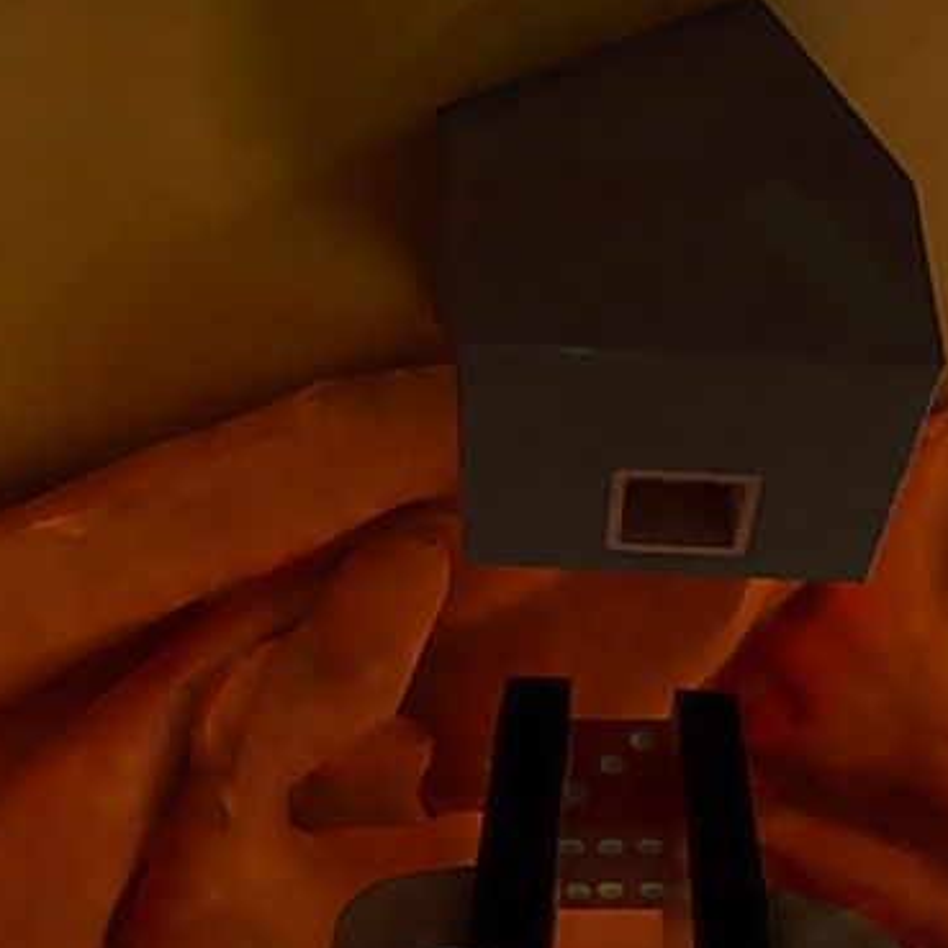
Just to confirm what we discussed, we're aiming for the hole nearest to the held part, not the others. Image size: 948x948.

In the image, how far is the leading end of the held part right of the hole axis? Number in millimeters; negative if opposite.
-8
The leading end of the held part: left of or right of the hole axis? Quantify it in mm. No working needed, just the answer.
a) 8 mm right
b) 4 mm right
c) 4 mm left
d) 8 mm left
d
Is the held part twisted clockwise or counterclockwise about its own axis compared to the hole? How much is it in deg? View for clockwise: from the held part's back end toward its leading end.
6° counterclockwise
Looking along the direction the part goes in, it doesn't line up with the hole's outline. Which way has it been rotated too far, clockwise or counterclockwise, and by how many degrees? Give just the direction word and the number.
counterclockwise 6
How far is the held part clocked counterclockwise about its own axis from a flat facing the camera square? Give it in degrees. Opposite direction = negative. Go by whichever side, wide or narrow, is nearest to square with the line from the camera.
3
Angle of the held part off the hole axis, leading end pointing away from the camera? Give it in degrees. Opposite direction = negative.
15
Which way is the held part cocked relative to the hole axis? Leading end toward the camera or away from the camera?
Away
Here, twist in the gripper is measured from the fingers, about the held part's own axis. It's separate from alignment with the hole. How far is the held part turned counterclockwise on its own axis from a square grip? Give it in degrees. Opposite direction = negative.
6
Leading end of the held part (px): [613, 760]
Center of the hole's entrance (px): [681, 514]
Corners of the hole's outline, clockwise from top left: [626, 477], [748, 483], [733, 548], [618, 543]
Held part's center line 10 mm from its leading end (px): [612, 836]
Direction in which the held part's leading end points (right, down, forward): [0.06, -0.57, 0.82]
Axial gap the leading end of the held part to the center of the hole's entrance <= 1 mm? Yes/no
No
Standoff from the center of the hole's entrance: 34 mm
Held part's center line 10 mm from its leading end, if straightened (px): [612, 849]
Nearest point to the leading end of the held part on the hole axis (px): [688, 773]
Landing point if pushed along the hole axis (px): [615, 500]
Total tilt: 15°
